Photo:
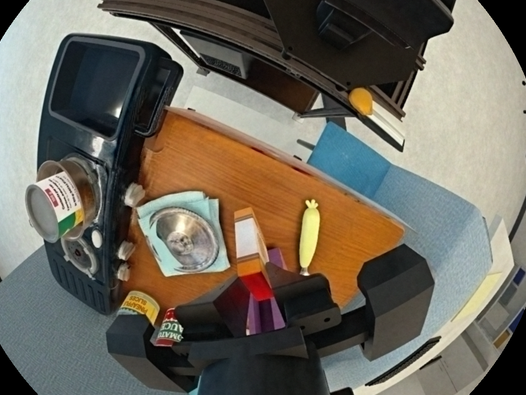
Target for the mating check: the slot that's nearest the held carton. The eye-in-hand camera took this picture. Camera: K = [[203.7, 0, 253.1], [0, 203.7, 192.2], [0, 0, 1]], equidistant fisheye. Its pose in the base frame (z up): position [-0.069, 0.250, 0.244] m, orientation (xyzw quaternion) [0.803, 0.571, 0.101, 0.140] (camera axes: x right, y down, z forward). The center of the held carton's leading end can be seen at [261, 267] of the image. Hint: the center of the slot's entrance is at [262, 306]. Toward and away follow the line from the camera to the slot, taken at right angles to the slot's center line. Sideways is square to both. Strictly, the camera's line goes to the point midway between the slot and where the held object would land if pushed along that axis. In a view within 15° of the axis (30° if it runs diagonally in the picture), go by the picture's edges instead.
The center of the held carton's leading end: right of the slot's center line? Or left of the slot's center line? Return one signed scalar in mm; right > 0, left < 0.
20.1
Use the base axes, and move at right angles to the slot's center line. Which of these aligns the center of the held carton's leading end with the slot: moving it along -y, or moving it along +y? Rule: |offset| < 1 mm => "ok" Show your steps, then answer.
Move right ≈ -20.1 mm, along [-0.07, 0.94, -0.34]
Move farther from the camera ≈ -20.6 mm, along [-0.19, -0.35, -0.92]
y: -20.1 × 0.94 + -20.6 × -0.35 = -11.7 mm
Answer: -y
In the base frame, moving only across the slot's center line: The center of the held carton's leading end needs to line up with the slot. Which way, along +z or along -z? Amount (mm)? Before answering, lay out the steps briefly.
Move right ≈ -20.1 mm, along [-0.07, 0.94, -0.34]
Move farther from the camera ≈ -20.6 mm, along [-0.19, -0.35, -0.92]
z: -20.1 × -0.34 + -20.6 × -0.92 = 25.8 mm
Answer: +z, 25.8 mm
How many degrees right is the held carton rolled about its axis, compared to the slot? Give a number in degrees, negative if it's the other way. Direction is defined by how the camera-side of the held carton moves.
1
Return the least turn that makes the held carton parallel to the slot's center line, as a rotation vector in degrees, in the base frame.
[0, -4, 1]
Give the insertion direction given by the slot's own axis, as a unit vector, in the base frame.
[0.98, 0.00, -0.20]
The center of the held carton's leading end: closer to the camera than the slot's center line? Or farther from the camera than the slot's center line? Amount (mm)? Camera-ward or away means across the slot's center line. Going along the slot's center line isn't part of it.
Farther, 20.6 mm
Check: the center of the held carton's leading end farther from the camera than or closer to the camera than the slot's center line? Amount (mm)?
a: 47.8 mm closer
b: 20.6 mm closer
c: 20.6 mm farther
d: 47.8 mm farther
c
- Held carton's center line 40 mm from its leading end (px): [248, 242]
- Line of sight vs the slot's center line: 30°
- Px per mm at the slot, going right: 1.0
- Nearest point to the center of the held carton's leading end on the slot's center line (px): [251, 292]
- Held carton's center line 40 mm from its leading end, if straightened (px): [247, 240]
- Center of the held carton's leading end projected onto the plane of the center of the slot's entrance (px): [270, 283]
